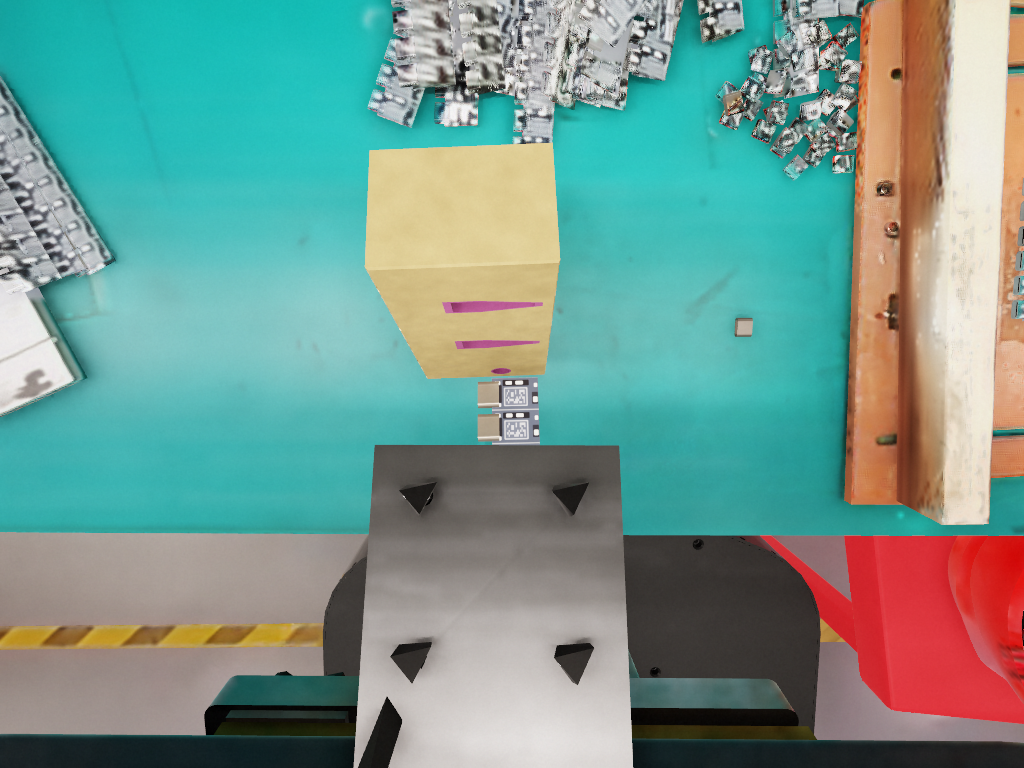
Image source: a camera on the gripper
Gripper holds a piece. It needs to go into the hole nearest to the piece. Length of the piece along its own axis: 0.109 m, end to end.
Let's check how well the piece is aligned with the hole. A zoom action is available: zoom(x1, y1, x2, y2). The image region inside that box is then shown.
zoom(430, 300, 570, 440)
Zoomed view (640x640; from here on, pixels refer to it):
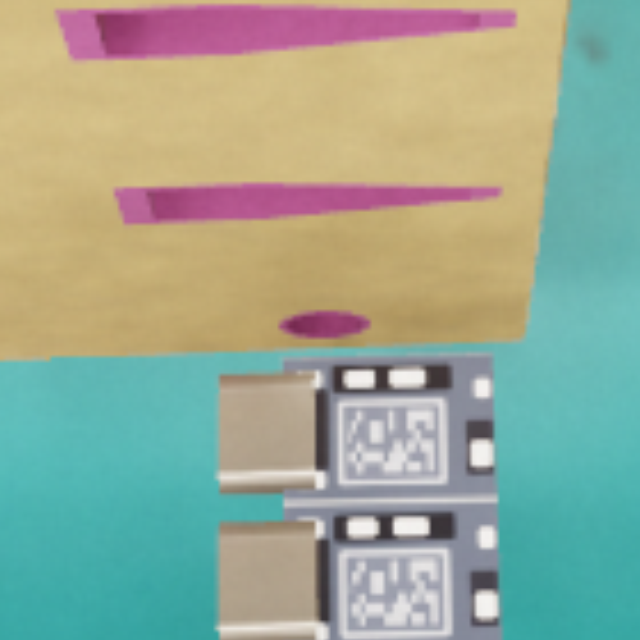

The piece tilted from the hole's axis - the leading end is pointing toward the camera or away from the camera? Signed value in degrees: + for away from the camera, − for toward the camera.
0

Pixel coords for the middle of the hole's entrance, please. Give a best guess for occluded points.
(309, 199)

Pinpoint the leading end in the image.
(355, 357)

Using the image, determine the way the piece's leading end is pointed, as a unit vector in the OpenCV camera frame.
[-0.03, -0.96, 0.28]

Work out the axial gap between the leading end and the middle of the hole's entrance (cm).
1.15

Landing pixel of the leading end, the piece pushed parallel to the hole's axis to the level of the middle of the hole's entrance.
(350, 206)
